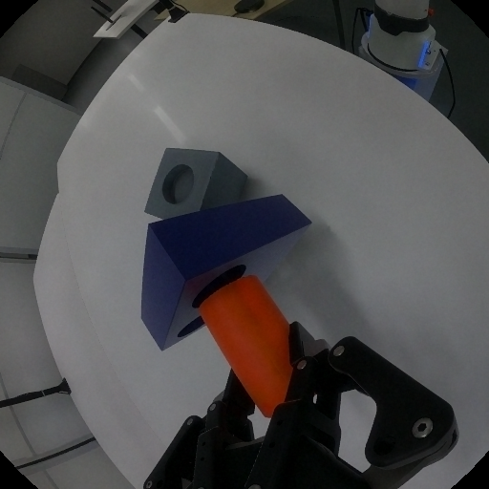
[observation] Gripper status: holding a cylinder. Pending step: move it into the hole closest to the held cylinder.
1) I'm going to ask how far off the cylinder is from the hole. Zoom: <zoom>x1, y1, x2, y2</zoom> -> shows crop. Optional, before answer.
<zoom>150, 210, 340, 400</zoom>
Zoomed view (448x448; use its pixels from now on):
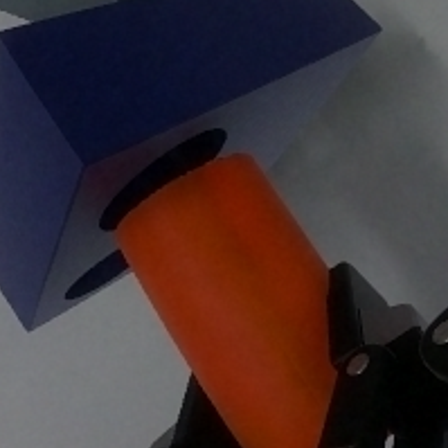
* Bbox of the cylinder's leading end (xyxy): [113, 152, 253, 241]
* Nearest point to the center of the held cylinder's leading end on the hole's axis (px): [182, 204]
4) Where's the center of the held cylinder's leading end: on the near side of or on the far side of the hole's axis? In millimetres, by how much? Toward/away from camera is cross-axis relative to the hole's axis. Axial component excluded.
Hard to tell from this view: somewhere between 9.0 mm to the near side and 2.0 mm to the far side. A closer look or another angle would help.
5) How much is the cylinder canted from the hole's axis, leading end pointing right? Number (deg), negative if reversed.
8
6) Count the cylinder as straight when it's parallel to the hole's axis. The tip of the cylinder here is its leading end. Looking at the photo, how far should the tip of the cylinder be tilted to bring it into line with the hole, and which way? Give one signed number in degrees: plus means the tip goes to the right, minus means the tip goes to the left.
-8°
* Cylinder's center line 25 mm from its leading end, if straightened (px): [241, 268]
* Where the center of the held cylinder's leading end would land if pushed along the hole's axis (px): [167, 176]
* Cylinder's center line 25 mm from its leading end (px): [231, 275]
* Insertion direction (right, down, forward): [-0.63, -0.70, 0.33]
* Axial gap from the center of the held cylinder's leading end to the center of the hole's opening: 8.5 mm
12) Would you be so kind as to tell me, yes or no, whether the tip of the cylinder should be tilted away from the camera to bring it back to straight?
No
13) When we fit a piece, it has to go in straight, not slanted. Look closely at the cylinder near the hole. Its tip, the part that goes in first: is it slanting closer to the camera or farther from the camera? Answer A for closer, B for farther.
B
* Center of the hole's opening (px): [165, 182]
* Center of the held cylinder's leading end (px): [185, 199]
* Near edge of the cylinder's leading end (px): [171, 180]
